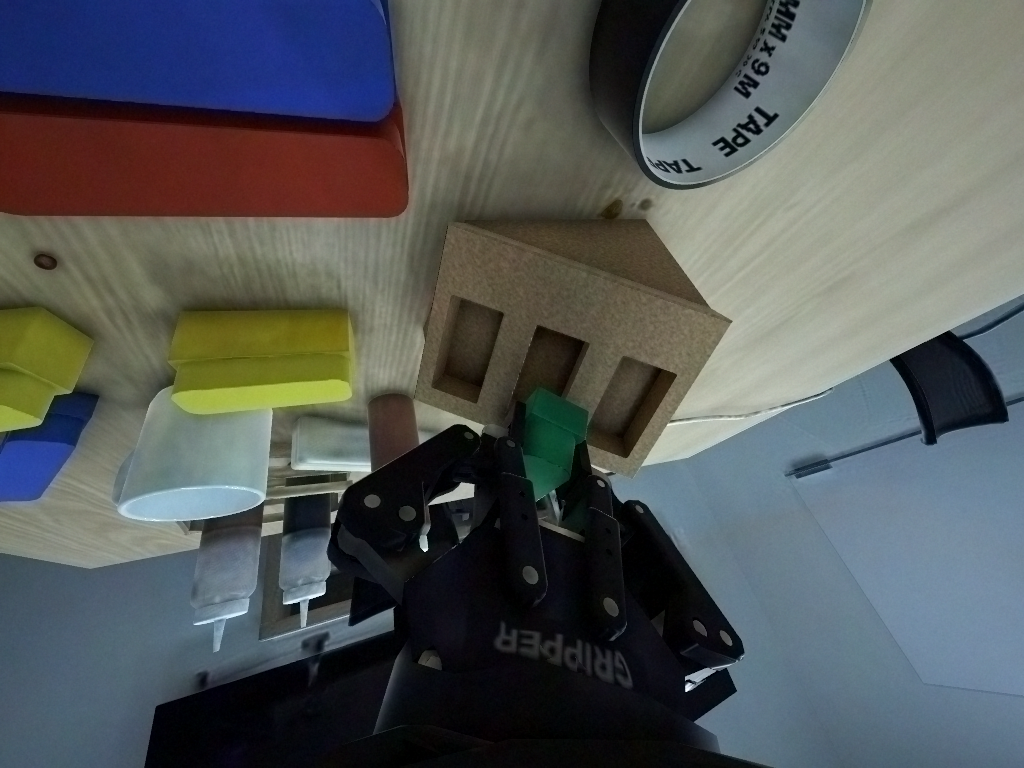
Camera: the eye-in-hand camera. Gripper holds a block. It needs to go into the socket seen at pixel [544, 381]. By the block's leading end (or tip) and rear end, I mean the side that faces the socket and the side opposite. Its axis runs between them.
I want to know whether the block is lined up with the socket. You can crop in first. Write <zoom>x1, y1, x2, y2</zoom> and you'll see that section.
<zoom>400, 300, 640, 540</zoom>
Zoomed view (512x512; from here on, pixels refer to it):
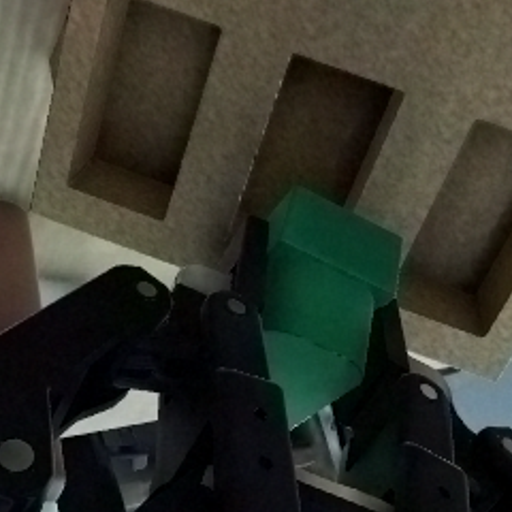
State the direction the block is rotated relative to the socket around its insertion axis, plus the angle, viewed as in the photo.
clockwise, 11.4°
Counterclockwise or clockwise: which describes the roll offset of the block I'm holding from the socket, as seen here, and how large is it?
Clockwise, 11.4°.
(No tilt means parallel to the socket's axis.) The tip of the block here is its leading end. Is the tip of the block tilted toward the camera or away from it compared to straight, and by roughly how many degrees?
Toward the camera, 21.9°
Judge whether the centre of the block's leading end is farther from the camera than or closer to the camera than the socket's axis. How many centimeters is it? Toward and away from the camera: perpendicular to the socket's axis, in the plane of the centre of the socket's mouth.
2.31 cm farther
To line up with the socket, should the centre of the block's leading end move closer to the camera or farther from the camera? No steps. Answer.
closer
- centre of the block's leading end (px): (294, 268)
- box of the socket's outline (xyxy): [223, 51, 406, 280]
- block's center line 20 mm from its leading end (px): (279, 328)
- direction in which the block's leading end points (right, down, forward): [0.24, -0.71, 0.66]
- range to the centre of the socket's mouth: 20.3 cm
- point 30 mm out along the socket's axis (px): (297, 222)
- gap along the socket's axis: 1.42 cm
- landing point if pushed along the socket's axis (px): (299, 243)
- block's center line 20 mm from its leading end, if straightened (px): (286, 309)
